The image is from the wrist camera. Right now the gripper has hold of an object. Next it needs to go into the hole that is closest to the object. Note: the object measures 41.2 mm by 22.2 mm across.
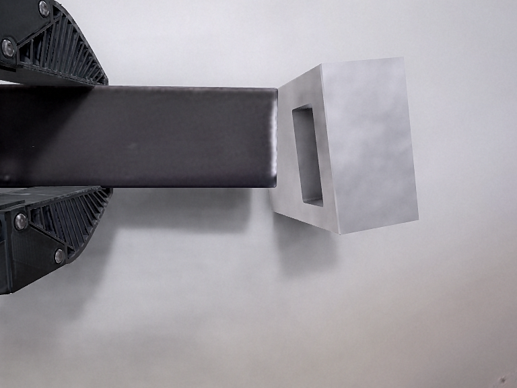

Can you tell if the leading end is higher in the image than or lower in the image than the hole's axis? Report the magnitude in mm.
9.6 mm higher

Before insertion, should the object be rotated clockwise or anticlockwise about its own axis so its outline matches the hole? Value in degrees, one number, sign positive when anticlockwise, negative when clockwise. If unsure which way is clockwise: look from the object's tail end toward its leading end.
4

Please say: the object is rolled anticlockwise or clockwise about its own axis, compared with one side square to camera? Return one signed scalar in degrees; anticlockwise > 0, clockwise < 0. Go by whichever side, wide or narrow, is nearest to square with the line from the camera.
-1

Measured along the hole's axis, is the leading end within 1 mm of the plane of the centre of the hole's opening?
no

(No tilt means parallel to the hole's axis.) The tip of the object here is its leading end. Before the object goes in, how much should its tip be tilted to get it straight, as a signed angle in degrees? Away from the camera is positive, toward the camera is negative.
+11°

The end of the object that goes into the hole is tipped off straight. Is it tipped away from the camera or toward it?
toward
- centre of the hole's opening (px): [306, 156]
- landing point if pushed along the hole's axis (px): [300, 134]
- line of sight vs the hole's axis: 69 degrees
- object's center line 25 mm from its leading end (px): [217, 137]
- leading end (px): [275, 138]
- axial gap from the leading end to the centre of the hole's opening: 12.1 mm

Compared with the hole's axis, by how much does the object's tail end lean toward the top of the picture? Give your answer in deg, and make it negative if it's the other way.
8

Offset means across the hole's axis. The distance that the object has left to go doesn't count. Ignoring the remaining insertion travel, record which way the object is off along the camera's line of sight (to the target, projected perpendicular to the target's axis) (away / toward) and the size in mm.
Away, 4.2 mm

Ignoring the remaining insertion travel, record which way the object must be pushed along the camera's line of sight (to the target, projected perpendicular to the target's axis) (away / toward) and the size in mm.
Toward, 4.2 mm
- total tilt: 14 degrees
